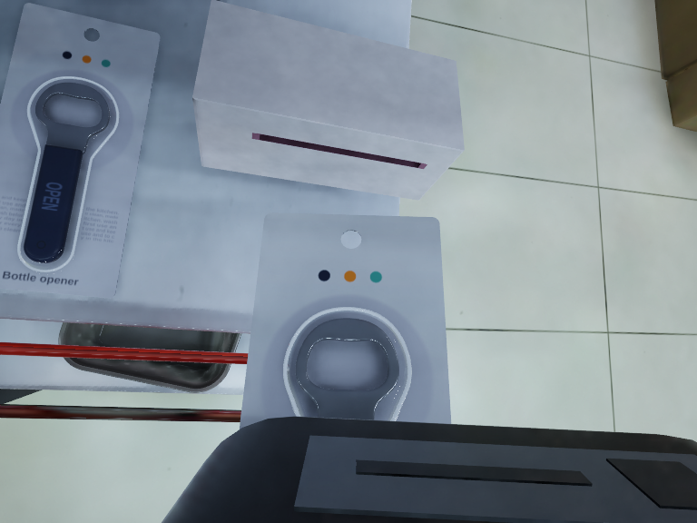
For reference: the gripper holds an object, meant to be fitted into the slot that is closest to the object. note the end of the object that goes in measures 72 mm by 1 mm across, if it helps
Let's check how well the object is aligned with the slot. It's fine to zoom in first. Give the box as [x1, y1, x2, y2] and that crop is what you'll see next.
[160, 30, 580, 450]
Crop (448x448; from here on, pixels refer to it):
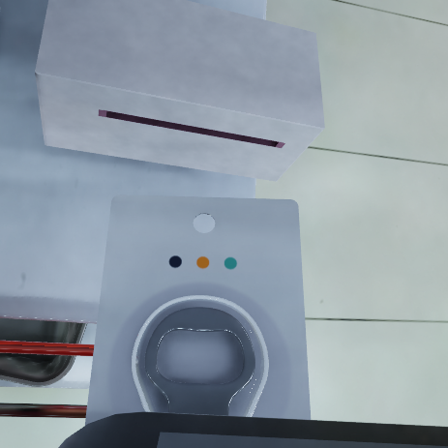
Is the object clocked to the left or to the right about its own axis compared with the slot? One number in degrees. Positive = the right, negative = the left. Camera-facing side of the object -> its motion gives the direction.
-15
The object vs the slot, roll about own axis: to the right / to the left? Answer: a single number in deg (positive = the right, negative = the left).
-15
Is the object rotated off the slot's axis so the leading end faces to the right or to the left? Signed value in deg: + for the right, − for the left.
0
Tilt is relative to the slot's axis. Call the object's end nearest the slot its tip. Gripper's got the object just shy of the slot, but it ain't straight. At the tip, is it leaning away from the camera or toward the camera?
Away
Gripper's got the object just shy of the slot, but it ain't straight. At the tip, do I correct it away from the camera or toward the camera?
Toward
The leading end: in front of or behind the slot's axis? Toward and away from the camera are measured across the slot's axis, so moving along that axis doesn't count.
in front
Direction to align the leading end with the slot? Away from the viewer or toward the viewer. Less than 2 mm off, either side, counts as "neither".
away
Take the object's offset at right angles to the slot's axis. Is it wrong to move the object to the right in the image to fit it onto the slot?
Yes
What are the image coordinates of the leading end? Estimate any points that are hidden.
(204, 197)
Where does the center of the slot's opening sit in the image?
(195, 130)
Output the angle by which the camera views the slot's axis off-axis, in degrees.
55
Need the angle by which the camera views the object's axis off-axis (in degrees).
62
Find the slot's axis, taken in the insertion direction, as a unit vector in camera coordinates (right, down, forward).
[0.02, -0.94, 0.34]
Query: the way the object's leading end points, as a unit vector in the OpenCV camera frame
[0.03, -0.93, 0.37]
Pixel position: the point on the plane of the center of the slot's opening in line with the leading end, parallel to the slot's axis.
(206, 122)
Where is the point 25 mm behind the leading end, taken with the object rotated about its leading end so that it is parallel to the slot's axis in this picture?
(203, 258)
